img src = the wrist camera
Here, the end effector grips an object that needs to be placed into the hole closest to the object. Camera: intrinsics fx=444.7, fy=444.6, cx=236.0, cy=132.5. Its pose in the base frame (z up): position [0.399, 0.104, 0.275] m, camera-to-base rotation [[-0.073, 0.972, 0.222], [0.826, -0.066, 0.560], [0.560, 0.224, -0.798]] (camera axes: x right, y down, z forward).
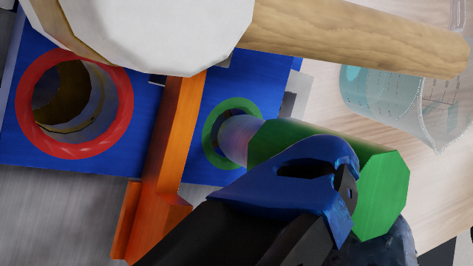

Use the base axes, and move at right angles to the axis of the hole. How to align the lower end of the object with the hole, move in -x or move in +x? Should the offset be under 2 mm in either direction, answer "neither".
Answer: neither
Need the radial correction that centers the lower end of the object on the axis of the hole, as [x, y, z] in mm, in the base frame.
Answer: [0.3, 1.6, 0.0]
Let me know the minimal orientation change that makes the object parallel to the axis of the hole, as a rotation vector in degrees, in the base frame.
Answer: [-1, 0, 0]
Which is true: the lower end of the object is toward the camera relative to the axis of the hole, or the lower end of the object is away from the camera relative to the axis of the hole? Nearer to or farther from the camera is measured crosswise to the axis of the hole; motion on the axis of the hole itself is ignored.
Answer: toward
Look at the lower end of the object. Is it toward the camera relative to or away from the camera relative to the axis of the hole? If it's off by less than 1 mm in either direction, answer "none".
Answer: toward
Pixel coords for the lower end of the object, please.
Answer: (234, 135)
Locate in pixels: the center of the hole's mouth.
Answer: (234, 134)
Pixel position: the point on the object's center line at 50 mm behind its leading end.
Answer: (338, 179)
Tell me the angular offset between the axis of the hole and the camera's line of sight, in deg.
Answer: 36.8°
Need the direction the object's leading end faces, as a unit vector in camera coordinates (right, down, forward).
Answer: [-0.55, -0.23, 0.80]
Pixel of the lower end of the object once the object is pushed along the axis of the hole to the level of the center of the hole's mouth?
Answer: (230, 133)
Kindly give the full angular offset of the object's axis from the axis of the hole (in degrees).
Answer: 0.6°
